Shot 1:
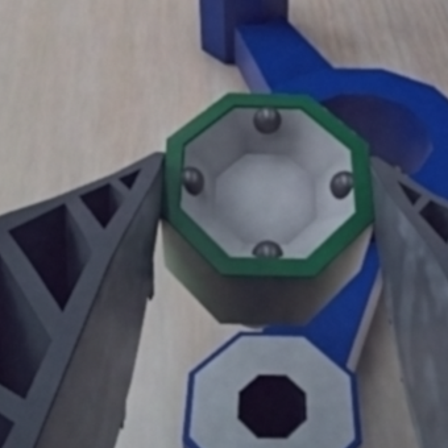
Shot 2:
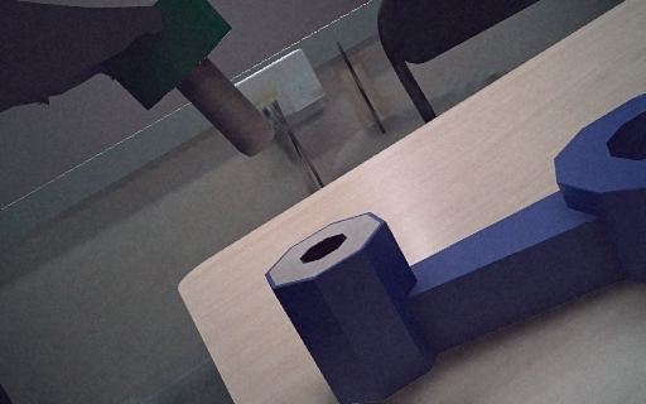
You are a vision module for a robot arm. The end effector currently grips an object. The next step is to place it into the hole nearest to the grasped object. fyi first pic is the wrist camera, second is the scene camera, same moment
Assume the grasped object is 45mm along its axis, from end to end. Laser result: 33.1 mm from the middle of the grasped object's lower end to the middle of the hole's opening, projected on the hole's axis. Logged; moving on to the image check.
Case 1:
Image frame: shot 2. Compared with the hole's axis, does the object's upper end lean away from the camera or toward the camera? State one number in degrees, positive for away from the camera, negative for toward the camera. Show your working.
If it were straight, the object would be seen about 82° from end-on
It's seen about 79° from end-on
Its upper end leans 82 - 79 = 3° toward the camera, so its bottom points away from the camera
Answer: -3
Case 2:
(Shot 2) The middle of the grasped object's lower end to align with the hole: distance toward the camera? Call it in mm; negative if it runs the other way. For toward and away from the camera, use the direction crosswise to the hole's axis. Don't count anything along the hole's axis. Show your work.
Shot 2: bottom at (262, 145), hole at (323, 248)
Shot 1: bottom at (255, 303), hole at (272, 405)
Let g be the gap along the axis, d the offset away from shot 2's camera, and s the offset to the right in shot 2
s ≈ -0.6 mm
In shot 2 it looks 32.6 mm out along the axis: 0.95 g + 0.3 d = 32.6
In shot 1 it looks -3.4 mm across the axis (right is positive): -1.0 d + 0.07 s = -3.4
Solving: g = 33.3 mm, d = 3.4 mm
Answer: +3.4
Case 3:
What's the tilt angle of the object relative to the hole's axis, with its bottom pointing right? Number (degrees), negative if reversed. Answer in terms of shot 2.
+15
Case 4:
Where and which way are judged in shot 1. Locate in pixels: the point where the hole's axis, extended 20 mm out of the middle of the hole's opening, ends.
(273, 346)
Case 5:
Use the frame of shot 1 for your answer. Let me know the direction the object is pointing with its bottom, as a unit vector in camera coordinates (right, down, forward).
[-0.05, 0.65, 0.76]
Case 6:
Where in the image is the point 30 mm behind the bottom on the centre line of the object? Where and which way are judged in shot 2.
(183, 63)
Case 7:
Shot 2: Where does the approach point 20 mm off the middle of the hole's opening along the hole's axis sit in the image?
(288, 187)
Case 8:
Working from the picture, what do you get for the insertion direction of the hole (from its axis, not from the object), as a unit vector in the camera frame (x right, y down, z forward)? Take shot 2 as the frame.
[0.47, 0.85, 0.24]
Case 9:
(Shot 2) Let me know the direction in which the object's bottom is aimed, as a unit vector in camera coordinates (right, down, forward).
[0.66, 0.68, 0.31]
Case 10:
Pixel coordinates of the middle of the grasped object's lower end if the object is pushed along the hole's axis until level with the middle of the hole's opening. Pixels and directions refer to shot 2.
(319, 246)
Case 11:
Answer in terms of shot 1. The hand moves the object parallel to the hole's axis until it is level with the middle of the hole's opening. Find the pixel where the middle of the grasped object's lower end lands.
(255, 406)
